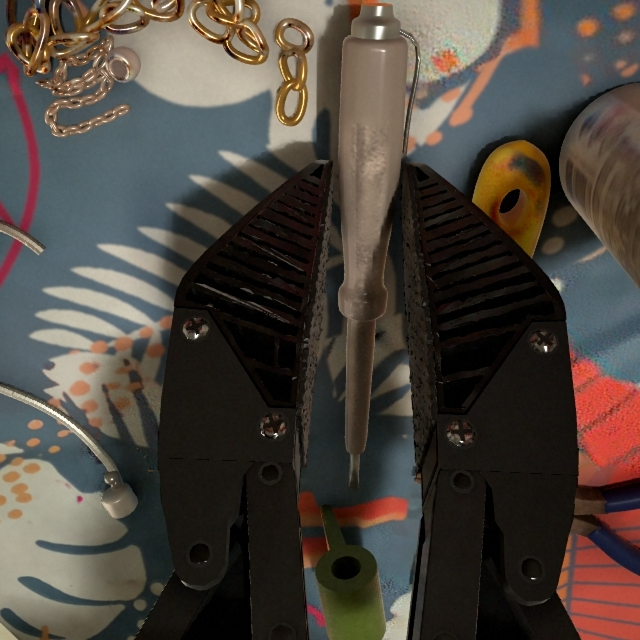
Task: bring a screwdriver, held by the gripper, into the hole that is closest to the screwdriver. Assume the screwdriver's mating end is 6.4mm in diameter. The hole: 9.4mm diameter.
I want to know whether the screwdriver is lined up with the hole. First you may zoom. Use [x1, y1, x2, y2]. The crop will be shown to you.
[240, 400, 450, 610]
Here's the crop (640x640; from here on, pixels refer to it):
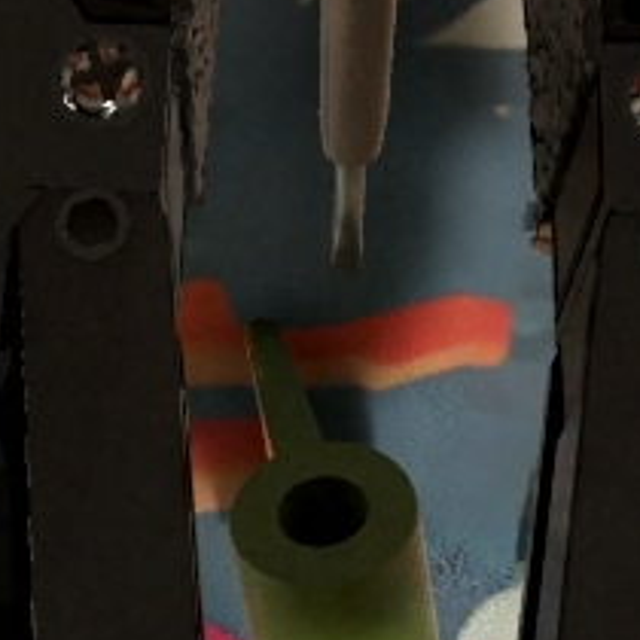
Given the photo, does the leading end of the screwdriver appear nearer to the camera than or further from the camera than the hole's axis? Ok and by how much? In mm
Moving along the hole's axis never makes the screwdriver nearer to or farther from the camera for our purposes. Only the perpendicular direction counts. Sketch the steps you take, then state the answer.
Leading end at [345, 268], hole at [322, 510]
Gap along the axis ≈ 26.8 mm
Pushed straight in, it lands at [378, 469]
Its miss has a component of 31.8 px further from the camera
Scale that way ≈ 7.33 px/mm
Offset = 31.8 / 7.33 = 4.3 mm
=> further, 4.3 mm
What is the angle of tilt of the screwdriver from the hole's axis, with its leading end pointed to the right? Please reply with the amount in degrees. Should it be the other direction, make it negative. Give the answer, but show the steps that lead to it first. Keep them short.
Leading end at [345, 268]
20 mm back along its center line: [353, 106]
If it were straight, that would be at [319, 103]
The difference has a component of 33.2 px to the right
At about 10.68 px/mm, that's 33.2 / 10.68 = 3.1 mm
Its back end leans asin(3.1 / 20) = 9° that way, so its leading end points to the left
=> -9
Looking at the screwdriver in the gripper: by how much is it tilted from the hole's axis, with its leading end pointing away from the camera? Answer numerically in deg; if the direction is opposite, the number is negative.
3
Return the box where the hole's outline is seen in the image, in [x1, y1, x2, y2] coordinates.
[277, 476, 368, 547]
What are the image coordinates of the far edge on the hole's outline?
[317, 476]
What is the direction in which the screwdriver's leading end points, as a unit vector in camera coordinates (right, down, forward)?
[-0.01, 0.87, 0.49]
